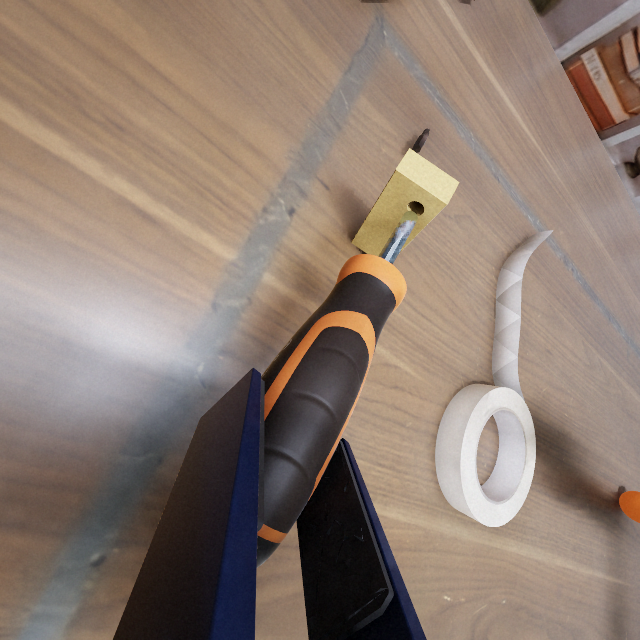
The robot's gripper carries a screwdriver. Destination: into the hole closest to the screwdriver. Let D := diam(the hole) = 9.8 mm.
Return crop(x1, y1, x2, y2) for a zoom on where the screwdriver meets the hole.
crop(350, 170, 450, 270)
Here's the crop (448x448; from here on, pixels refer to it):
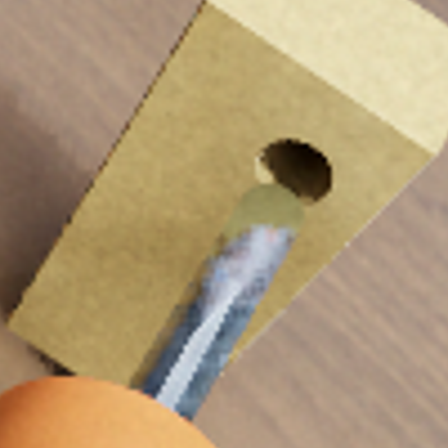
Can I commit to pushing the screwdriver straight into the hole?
No. Swing the screwdriver's tail end 7° away from the camera, pivoting on its leading end. Shift the screwdriver 0.20 cm towards the camera. Then push it straight in.
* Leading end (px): (271, 212)
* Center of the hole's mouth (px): (293, 173)
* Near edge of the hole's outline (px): (310, 144)
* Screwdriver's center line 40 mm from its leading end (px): (144, 429)
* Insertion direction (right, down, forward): [0.50, -0.80, 0.34]
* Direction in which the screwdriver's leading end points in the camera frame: [0.49, -0.75, 0.44]
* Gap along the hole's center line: 0.52 cm
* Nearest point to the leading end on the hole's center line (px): (277, 201)
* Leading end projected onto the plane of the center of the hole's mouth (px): (287, 184)
